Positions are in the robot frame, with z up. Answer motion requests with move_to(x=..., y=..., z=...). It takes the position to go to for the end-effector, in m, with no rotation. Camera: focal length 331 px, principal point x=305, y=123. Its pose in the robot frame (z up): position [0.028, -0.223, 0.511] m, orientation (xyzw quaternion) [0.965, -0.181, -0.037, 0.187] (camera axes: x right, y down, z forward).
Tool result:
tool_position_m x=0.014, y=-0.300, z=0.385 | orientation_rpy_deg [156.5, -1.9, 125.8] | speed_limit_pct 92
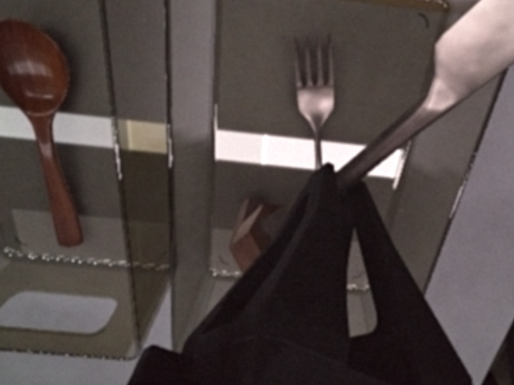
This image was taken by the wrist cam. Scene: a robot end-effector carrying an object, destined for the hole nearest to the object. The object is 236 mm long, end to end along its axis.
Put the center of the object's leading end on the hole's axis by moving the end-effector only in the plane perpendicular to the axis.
move_to(x=0.018, y=-0.302, z=0.383)
